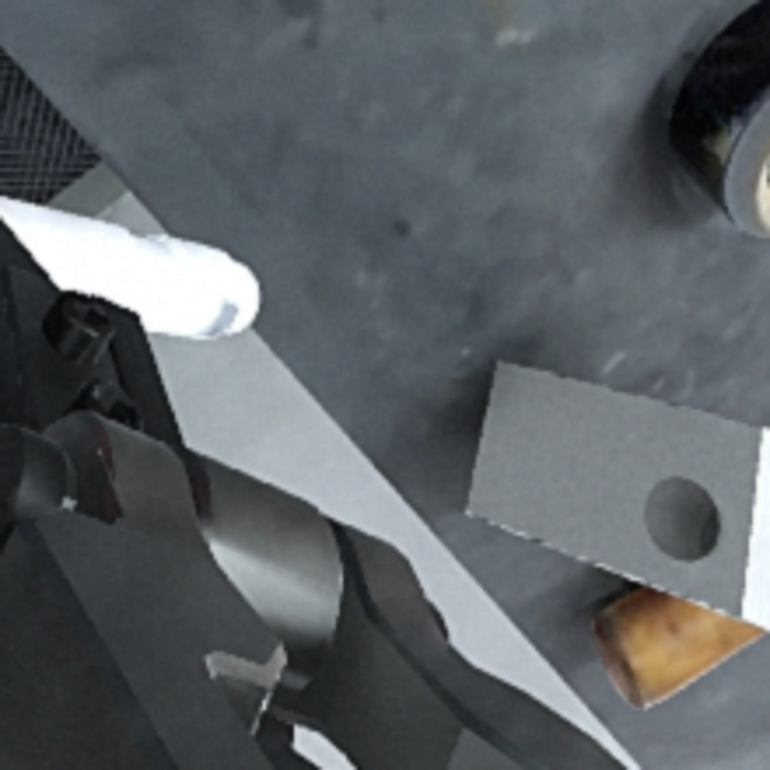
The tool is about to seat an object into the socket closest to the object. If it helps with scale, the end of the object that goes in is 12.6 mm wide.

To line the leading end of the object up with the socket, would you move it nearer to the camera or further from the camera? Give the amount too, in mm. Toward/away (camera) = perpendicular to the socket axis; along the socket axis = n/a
5 mm nearer
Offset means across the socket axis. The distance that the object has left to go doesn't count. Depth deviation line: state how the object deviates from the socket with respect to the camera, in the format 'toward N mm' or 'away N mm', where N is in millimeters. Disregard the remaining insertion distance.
away 5 mm
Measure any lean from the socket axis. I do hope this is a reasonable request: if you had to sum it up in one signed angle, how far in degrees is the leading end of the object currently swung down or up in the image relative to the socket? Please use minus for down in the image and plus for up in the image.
+8°
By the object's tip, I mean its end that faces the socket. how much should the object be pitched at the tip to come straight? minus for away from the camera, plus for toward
+11°
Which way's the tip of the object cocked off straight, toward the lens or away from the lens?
Away
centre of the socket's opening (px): [681, 518]
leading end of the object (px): [236, 298]
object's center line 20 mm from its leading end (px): [151, 281]
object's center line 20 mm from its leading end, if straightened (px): [141, 251]
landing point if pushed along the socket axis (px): [657, 507]
